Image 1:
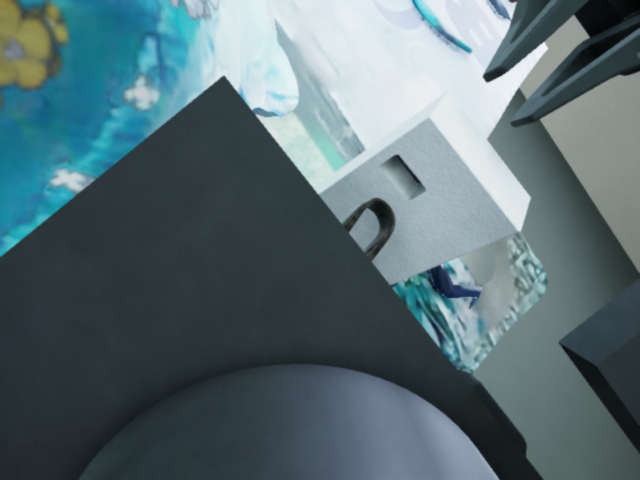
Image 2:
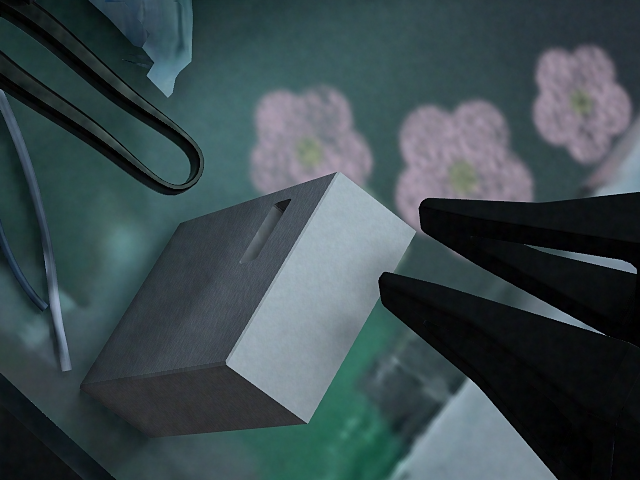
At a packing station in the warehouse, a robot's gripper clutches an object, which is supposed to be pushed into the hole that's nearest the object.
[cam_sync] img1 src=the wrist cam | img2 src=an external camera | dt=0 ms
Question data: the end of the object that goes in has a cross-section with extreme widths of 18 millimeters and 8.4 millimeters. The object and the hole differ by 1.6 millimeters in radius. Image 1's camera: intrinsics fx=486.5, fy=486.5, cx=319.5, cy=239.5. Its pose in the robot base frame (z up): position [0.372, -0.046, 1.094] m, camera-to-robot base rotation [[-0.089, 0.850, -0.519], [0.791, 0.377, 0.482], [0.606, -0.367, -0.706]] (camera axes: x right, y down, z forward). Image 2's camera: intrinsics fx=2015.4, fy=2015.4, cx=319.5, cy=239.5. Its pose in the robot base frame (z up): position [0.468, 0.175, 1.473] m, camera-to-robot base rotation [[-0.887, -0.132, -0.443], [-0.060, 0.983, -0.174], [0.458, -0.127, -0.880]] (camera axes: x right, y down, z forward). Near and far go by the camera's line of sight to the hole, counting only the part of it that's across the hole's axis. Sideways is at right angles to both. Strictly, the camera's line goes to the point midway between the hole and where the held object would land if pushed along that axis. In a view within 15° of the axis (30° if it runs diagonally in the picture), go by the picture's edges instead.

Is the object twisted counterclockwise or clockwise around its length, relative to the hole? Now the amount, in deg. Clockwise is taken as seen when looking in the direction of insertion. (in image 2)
2° clockwise
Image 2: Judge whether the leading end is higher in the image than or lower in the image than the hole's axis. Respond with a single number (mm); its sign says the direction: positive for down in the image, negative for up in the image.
1
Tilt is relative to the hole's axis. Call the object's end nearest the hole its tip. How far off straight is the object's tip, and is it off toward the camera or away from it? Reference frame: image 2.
6°, toward the camera
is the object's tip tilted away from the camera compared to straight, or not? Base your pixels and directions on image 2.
no
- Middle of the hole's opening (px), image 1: (402, 178)
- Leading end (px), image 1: (383, 208)
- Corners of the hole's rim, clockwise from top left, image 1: (378, 166), (397, 153), (427, 190), (407, 201)
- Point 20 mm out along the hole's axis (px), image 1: (386, 201)
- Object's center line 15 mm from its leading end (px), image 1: (365, 229)
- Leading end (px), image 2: (195, 182)
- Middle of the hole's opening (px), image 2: (265, 231)
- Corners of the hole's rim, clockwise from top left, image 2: (274, 203), (292, 197), (255, 259), (237, 264)
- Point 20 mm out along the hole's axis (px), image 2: (209, 189)
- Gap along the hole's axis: 24 mm
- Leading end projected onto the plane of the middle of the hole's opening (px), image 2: (263, 233)
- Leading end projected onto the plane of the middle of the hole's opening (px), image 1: (403, 179)
